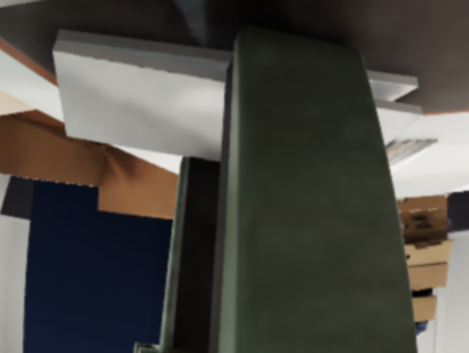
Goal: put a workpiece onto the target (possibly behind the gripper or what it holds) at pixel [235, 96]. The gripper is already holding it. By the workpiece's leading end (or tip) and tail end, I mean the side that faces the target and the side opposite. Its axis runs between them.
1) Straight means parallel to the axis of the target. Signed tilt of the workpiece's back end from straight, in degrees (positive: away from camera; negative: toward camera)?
-13°
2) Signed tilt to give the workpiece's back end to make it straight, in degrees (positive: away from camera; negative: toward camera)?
+13°
